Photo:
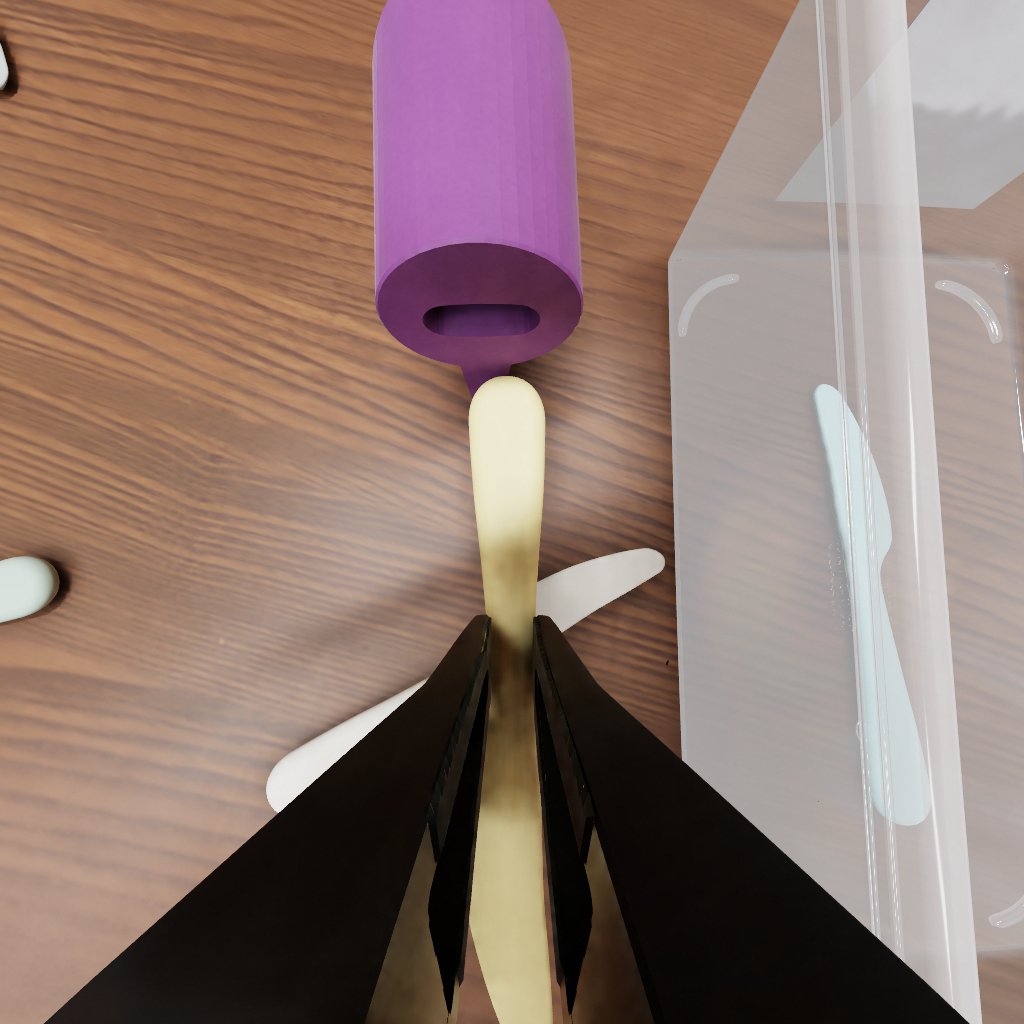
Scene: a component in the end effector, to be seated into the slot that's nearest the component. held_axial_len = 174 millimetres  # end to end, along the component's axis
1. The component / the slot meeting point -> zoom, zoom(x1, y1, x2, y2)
zoom(300, 110, 810, 620)
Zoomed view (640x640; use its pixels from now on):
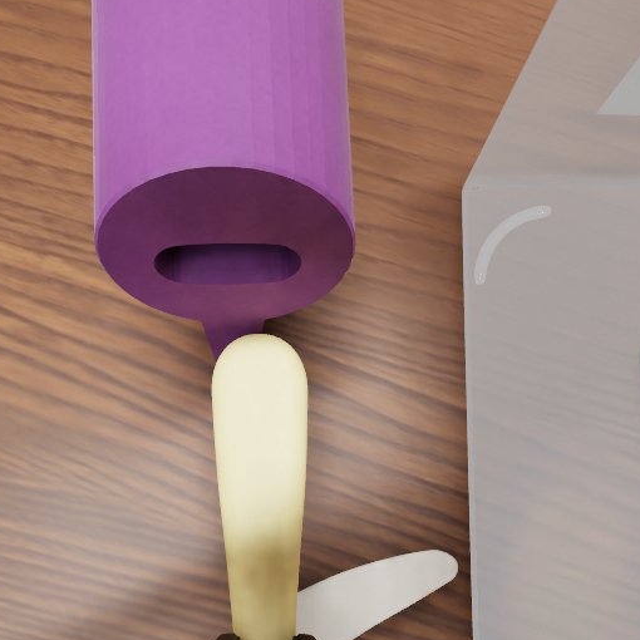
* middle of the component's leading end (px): (258, 335)
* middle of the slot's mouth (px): (228, 265)
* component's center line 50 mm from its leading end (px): (264, 547)
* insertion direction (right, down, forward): [-0.04, -1.00, 0.07]
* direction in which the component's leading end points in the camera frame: [-0.03, -0.99, 0.12]
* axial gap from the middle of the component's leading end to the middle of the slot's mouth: 2.2 mm
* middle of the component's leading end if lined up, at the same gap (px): (228, 277)
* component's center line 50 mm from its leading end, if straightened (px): (266, 547)
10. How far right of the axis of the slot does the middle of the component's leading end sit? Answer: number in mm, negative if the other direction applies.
5.7
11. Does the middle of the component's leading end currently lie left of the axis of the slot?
no
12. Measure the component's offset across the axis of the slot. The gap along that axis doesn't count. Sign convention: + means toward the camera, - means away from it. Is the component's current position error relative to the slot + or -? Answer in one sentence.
The error is -.
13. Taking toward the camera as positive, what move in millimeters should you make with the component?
24.9 mm
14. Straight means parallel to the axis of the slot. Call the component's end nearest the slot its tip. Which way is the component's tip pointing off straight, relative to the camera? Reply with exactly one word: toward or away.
away
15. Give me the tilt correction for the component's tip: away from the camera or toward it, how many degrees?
Toward the camera, 3°
